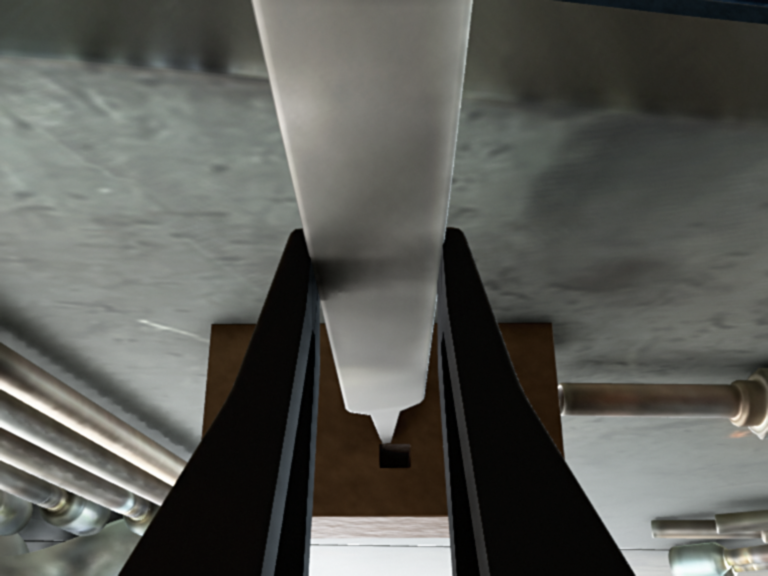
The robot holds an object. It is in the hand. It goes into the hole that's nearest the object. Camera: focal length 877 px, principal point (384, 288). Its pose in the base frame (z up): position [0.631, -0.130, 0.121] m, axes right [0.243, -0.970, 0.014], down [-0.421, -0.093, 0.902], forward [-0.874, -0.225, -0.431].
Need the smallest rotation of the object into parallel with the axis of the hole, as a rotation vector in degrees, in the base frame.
[-1, 5, -1]
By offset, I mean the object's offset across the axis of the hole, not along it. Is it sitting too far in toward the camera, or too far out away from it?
Too far out away from it
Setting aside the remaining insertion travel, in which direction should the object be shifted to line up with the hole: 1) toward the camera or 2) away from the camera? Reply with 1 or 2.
1
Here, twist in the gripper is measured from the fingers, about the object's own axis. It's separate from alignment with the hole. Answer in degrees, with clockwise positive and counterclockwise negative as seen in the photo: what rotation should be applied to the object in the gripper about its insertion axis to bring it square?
+7°
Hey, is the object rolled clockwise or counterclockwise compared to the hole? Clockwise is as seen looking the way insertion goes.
Counterclockwise
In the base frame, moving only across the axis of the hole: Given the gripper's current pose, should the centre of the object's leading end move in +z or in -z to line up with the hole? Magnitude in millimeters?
+z, 4.5 mm
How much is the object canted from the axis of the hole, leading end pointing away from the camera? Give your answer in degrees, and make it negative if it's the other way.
5
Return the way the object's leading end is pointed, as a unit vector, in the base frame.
[-0.96, -0.26, -0.09]
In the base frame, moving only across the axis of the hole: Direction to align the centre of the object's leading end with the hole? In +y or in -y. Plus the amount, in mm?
-y, 2.6 mm
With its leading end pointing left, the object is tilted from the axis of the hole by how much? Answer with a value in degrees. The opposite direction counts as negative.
-1
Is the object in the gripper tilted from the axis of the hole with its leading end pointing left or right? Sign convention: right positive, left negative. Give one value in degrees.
1
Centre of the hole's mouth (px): (394, 455)
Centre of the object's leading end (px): (386, 440)
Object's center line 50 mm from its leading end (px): (383, 405)
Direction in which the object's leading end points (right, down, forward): [0.01, 0.35, 0.94]
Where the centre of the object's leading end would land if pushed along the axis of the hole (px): (386, 442)
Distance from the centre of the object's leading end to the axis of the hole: 5.3 mm
